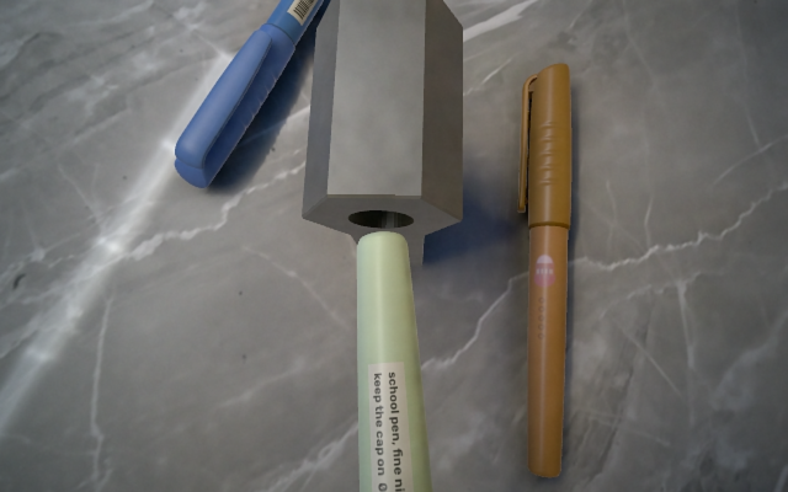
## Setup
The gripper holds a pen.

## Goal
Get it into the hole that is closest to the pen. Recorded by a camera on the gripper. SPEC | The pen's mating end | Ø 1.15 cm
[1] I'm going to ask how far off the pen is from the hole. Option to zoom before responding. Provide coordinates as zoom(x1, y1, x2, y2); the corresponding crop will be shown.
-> zoom(220, 122, 590, 492)
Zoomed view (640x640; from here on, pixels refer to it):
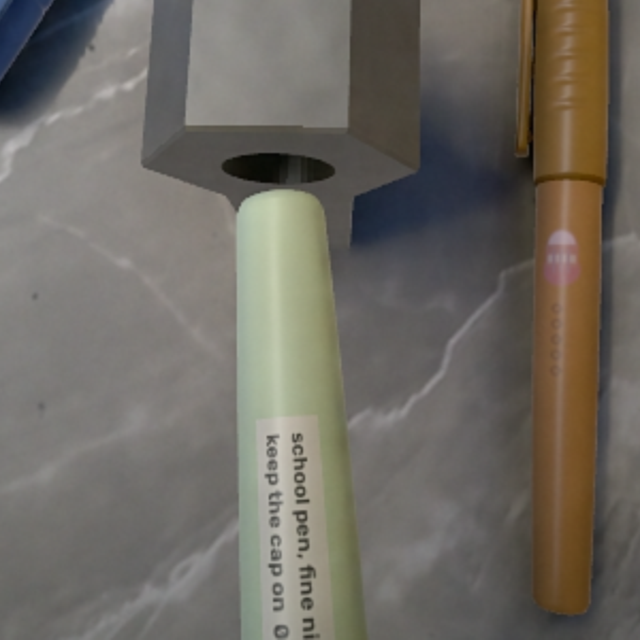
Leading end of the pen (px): [279, 199]
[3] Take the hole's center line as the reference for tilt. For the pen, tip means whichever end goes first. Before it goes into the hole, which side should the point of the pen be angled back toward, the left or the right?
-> It should be angled back toward the right.
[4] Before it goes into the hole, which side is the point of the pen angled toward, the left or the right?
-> It's angled toward the left.
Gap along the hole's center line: 6 mm
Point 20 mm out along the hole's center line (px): [271, 330]
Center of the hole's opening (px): [278, 169]
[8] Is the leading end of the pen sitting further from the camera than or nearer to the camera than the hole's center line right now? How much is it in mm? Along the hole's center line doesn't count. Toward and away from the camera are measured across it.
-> Nearer, 10 mm
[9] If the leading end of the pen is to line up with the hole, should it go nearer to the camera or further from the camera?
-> Further
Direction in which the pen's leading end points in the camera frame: [-0.06, -0.93, 0.36]
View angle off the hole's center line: 74.5 degrees
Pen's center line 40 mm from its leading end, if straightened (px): [263, 585]
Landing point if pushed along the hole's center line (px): [281, 146]
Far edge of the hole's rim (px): [277, 184]
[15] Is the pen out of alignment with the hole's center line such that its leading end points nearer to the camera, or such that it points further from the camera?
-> Further
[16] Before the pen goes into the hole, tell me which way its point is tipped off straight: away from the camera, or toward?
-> Away
